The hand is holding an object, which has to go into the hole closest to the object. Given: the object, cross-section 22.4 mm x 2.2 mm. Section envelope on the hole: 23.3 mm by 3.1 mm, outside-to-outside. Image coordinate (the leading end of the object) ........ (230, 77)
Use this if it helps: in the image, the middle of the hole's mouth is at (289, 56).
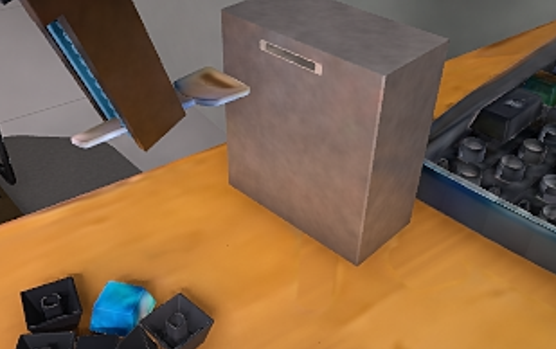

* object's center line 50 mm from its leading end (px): (104, 130)
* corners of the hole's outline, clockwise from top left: (265, 42), (315, 63), (315, 71), (265, 50)
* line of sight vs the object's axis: 52 degrees
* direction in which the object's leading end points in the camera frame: [0.69, -0.42, 0.59]
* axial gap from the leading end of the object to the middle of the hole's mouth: 18.6 mm
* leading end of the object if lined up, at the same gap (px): (250, 74)
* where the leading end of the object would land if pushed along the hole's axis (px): (268, 60)
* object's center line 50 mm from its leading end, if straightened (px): (104, 135)
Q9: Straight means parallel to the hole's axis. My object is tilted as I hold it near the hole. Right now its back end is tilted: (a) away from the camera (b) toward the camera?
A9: b
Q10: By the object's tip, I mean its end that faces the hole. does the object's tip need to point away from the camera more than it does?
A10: no
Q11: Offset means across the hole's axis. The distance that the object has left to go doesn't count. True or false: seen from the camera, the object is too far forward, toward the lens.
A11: False
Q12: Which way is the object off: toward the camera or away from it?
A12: Away from the camera, 11.0 mm.
